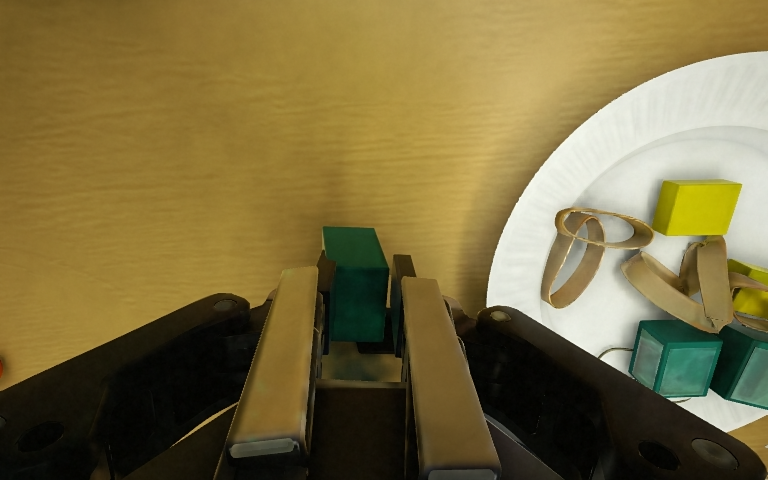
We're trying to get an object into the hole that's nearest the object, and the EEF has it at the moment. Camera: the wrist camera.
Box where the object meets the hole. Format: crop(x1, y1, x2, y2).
crop(240, 240, 450, 450)
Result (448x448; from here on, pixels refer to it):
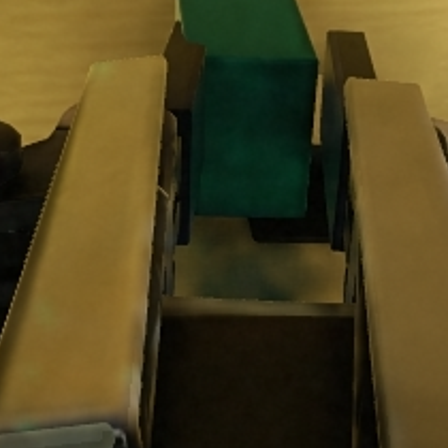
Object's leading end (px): (236, 162)
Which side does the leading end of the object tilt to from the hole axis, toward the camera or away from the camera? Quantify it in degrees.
Away, 10 deg
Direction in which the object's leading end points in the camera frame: [-0.04, 0.87, 0.49]
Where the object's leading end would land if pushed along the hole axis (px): (235, 186)
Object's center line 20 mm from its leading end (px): (235, 79)
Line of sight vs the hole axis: 57 deg
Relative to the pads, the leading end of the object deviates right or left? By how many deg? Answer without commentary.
Right, 2 deg
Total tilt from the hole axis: 10 deg
